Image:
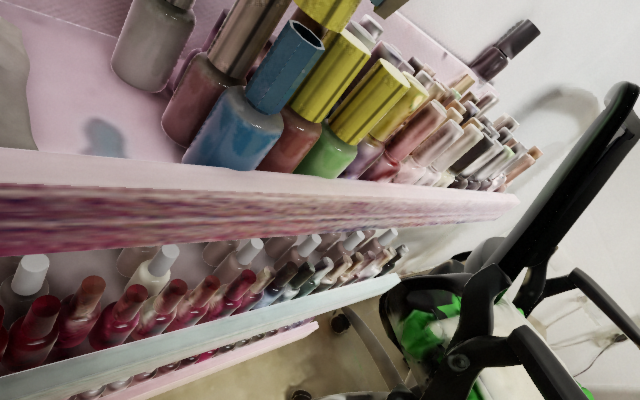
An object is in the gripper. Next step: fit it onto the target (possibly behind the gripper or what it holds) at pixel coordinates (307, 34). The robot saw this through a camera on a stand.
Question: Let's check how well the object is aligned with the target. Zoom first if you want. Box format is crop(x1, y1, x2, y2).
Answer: crop(260, 0, 360, 100)
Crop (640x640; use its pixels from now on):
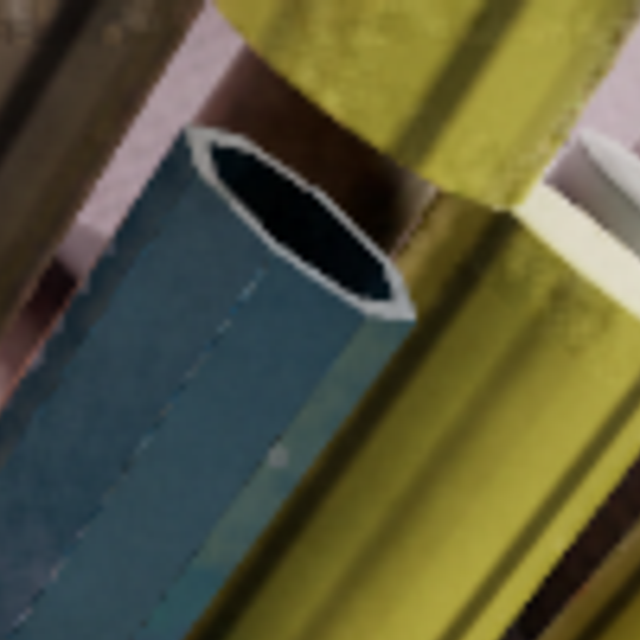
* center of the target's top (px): [303, 223]
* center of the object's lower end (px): [360, 85]
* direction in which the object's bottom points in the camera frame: [-0.55, 0.64, 0.53]
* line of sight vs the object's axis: 79°
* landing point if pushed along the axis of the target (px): [271, 215]
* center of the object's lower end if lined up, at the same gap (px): [390, 96]

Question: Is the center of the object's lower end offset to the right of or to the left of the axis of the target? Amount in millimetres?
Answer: left, 2 mm

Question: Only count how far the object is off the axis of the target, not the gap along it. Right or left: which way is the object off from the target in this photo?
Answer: It's off to the left.

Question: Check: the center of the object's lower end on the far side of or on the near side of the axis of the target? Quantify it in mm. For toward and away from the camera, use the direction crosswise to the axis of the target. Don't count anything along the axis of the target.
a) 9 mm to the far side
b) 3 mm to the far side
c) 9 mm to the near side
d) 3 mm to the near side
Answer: d

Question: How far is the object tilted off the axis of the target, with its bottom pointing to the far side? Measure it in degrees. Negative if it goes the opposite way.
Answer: 0
